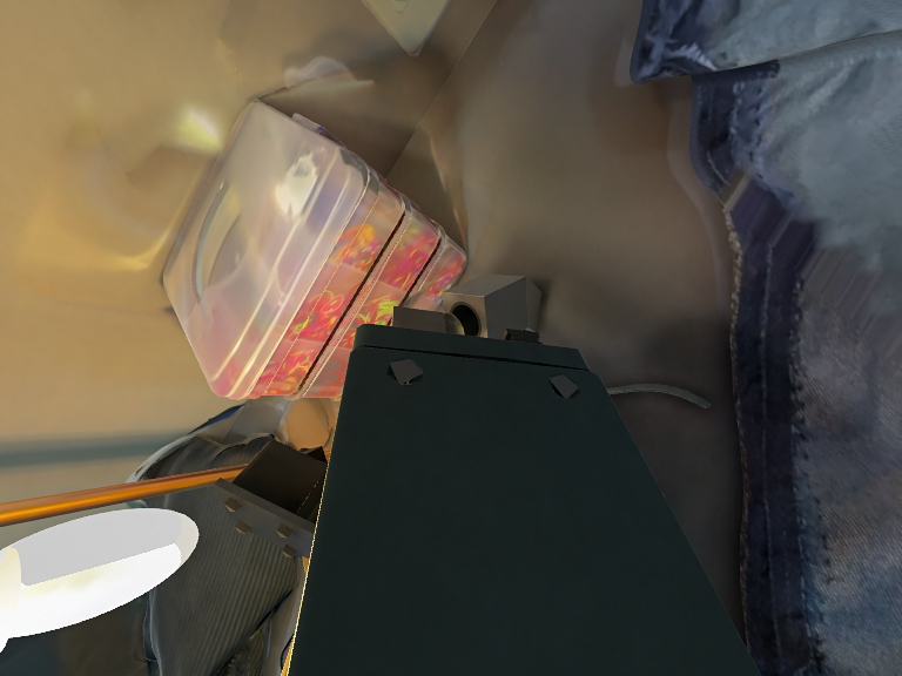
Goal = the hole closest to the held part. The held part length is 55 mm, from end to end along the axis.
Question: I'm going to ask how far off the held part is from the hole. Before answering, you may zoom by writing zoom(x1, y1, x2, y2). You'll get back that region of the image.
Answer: zoom(410, 260, 530, 380)
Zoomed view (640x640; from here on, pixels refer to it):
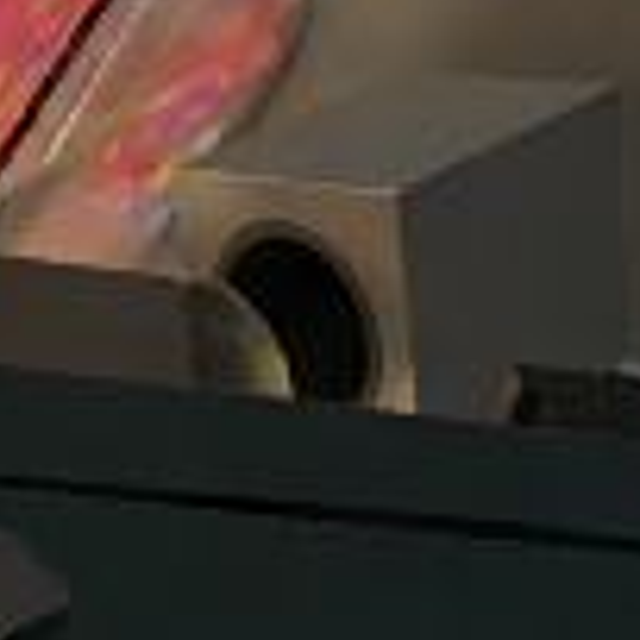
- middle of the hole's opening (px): x=293, y=333
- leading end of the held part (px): x=219, y=372

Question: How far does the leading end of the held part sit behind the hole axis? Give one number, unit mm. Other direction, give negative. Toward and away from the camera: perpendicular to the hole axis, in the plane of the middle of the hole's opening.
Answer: -5.3

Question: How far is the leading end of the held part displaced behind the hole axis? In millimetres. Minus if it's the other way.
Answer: -5.3
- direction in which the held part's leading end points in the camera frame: [0.66, -0.38, 0.64]

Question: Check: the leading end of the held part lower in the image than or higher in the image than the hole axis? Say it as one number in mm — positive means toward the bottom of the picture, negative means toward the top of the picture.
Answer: -0.1
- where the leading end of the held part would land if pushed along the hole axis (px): x=324, y=316
